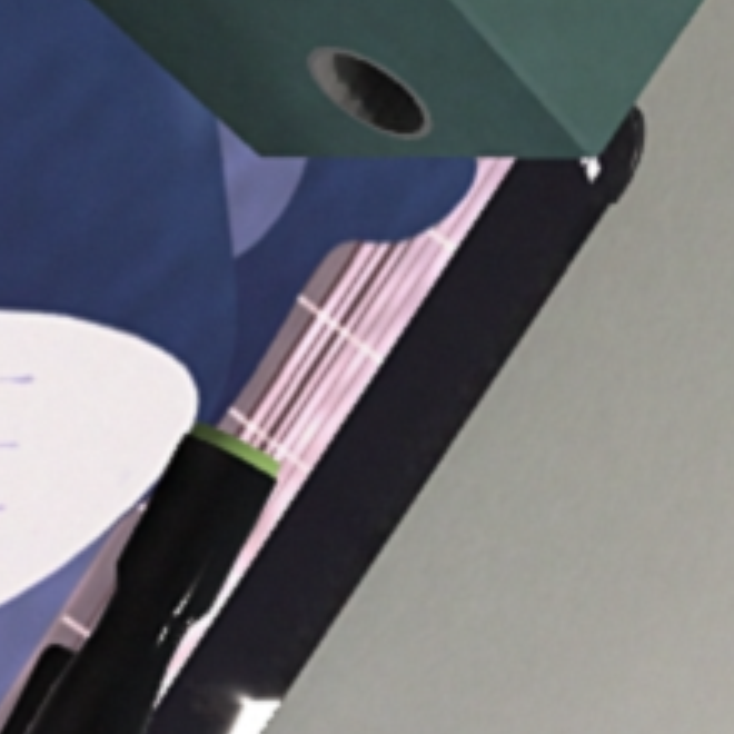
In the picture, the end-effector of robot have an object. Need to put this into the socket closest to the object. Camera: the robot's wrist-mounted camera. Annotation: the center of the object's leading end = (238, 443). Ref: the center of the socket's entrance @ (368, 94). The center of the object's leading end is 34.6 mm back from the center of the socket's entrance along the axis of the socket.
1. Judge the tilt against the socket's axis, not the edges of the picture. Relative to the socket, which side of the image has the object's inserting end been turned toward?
Left
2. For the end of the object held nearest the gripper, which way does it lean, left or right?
right
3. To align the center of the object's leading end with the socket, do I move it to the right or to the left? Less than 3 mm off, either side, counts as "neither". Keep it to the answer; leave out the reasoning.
Left
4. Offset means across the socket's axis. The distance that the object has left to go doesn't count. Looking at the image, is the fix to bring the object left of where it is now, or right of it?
The fix is to bring it left.
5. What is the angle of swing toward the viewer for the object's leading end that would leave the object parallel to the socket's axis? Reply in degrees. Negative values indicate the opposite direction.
-0.6
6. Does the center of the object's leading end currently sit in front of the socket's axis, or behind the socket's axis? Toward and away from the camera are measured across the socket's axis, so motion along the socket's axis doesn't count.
In front
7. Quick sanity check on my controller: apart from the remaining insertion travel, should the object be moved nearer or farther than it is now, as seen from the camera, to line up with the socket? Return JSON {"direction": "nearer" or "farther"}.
{"direction": "farther"}
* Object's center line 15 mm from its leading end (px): (159, 593)
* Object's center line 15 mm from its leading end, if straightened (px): (143, 584)
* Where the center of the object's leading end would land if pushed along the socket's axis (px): (459, 112)
